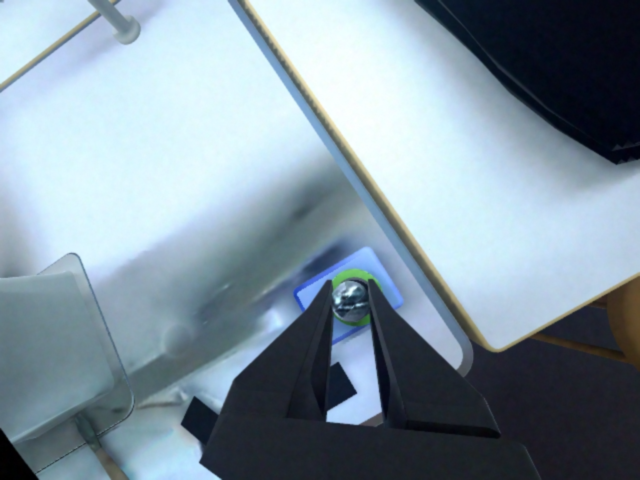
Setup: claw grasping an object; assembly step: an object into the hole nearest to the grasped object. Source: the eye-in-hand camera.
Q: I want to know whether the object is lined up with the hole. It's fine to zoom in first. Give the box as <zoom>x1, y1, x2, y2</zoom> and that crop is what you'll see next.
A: <zoom>310, 250, 410, 350</zoom>
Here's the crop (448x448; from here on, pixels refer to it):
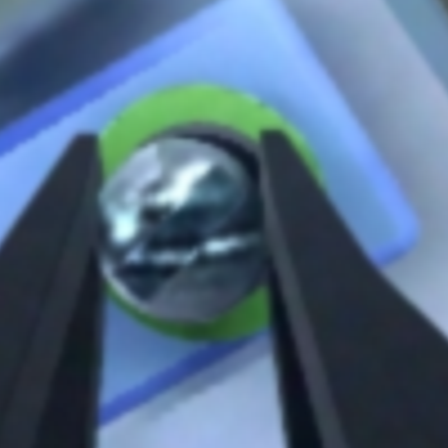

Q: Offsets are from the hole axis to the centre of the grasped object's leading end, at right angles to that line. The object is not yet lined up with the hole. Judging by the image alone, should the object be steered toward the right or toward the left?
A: Toward the right

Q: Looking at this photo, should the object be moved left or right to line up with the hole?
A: It should be moved right.

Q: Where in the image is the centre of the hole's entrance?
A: [201, 213]

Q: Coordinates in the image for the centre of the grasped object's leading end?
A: [182, 222]

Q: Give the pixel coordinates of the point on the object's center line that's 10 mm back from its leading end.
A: [180, 232]

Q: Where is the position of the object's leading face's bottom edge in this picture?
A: [183, 308]

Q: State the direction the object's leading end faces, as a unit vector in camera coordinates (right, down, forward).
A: [0.16, 0.15, 0.98]

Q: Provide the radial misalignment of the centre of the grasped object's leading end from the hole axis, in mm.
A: 3 mm
